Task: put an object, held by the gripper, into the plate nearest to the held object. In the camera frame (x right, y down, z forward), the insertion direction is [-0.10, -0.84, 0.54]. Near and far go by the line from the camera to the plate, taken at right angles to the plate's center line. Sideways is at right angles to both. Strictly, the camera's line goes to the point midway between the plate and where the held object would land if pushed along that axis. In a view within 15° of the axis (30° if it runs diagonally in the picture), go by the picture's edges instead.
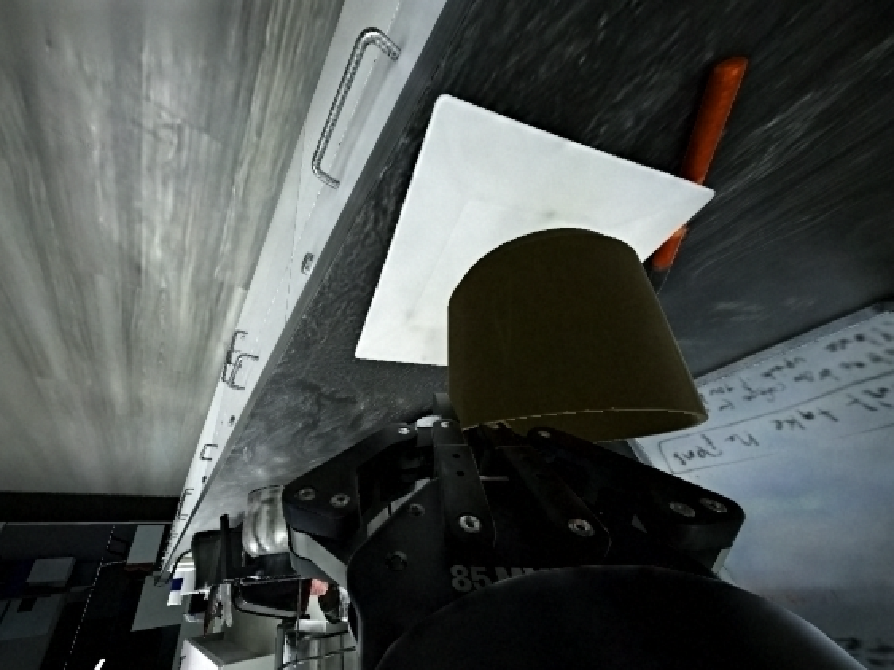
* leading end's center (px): [529, 279]
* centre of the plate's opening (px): [502, 288]
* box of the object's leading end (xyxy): [459, 225, 611, 315]
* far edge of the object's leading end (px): [543, 309]
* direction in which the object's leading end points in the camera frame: [0.00, -0.95, 0.32]
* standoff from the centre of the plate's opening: 28.1 mm
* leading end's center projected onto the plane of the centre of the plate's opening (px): [513, 251]
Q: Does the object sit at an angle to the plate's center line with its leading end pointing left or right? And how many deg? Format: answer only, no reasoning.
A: right, 13°
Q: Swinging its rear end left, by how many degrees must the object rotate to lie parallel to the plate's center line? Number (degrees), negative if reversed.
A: -13
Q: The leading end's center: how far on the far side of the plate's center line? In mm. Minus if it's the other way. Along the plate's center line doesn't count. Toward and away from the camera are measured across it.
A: -25.8
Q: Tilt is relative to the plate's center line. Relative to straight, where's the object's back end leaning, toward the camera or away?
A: It's leaning away from the camera.
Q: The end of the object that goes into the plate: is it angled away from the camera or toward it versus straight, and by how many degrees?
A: Toward the camera, 8°
